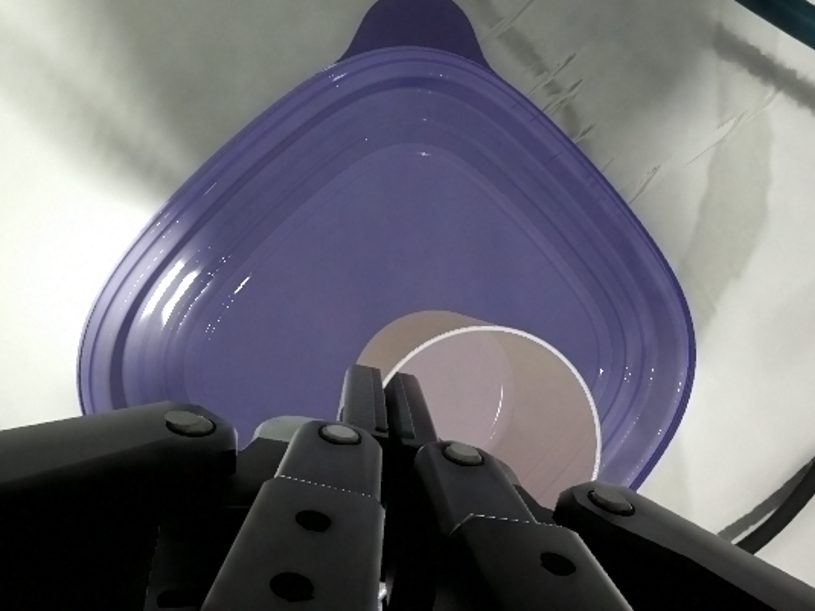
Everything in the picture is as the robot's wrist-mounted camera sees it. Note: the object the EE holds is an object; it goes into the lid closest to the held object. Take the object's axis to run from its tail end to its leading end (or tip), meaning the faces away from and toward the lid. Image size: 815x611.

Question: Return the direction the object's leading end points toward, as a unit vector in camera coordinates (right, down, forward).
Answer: [-0.16, -0.01, 0.99]
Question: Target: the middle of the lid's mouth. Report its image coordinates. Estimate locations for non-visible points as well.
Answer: (417, 371)
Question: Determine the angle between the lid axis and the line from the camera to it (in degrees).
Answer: 19 degrees
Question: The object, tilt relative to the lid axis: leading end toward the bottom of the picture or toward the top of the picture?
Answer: down
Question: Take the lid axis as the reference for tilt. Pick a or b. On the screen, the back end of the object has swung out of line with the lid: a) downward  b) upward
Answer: b
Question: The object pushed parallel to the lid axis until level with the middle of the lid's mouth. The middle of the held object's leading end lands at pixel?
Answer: (413, 372)
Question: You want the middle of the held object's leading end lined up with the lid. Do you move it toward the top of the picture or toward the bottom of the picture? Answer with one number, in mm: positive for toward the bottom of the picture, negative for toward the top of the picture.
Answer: -0.2
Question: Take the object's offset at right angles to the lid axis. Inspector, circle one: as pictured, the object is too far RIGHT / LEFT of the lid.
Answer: Left
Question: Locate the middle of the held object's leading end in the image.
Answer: (430, 392)
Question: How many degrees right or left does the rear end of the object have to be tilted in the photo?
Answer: 2° right.
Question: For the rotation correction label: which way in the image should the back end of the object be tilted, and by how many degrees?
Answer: Right, 2°
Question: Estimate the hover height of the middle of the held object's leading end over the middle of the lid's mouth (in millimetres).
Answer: 21.3 mm
